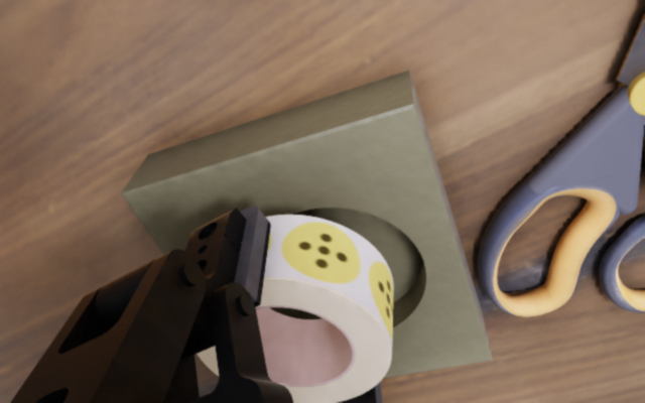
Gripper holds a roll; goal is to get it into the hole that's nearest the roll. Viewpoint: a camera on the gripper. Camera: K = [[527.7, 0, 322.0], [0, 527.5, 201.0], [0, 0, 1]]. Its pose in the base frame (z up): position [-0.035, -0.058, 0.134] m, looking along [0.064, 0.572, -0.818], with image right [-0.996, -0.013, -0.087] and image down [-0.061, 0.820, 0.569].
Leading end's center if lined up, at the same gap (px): (333, 305)

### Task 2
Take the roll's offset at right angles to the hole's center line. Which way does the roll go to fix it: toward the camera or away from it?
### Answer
Away from the camera, 9 mm.

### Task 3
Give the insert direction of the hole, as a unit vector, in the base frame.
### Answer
[0.00, 0.00, -1.00]
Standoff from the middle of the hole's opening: 13 mm
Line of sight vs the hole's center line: 43°

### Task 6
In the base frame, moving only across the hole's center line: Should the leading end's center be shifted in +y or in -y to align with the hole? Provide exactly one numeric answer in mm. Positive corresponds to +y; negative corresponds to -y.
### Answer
10
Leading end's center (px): (302, 283)
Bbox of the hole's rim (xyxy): [248, 207, 426, 339]

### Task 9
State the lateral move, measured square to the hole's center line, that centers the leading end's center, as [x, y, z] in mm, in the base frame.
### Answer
[-11.3, 9.6, 0.0]

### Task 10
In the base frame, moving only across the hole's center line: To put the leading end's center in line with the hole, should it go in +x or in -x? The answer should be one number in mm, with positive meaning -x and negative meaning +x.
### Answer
11
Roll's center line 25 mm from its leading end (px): (290, 342)
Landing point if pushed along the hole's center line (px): (306, 258)
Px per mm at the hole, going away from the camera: 1.9
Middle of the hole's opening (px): (336, 279)

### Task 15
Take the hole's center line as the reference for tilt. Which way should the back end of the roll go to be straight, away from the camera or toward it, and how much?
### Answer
Toward the camera, 4 degrees.

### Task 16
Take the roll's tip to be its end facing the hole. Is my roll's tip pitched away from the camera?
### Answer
No.
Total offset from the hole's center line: 15 mm
